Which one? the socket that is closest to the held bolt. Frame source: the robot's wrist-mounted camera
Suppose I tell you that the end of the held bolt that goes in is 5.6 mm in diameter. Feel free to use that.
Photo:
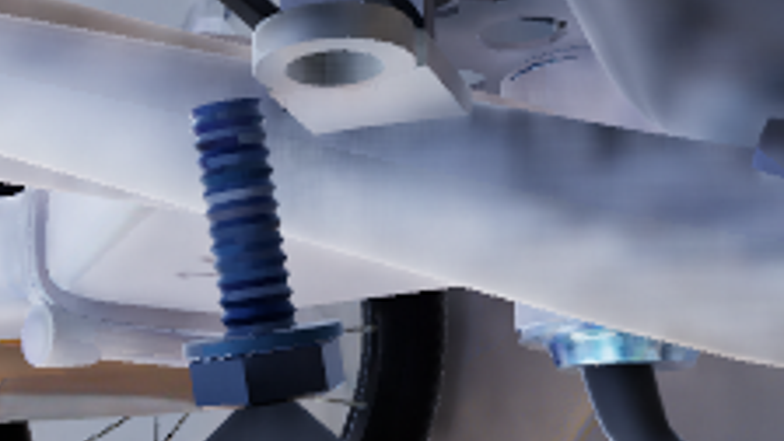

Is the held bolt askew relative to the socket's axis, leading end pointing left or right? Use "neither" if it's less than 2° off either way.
left

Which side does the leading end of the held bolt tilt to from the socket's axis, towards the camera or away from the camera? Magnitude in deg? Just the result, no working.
towards, 11.0°

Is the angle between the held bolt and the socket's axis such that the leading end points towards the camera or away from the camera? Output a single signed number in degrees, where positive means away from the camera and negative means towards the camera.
-11.0

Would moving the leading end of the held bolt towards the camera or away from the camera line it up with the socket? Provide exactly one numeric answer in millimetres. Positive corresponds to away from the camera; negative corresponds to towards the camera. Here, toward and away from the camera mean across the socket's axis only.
-0.6
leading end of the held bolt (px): (225, 106)
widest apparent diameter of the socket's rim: 97 px
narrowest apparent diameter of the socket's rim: 36 px
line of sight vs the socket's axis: 68.2°
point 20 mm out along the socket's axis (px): (337, 336)
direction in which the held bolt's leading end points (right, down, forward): [-0.15, -0.99, 0.06]
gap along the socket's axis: 2.6 mm
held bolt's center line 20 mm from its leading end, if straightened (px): (222, 373)
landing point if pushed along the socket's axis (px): (225, 74)
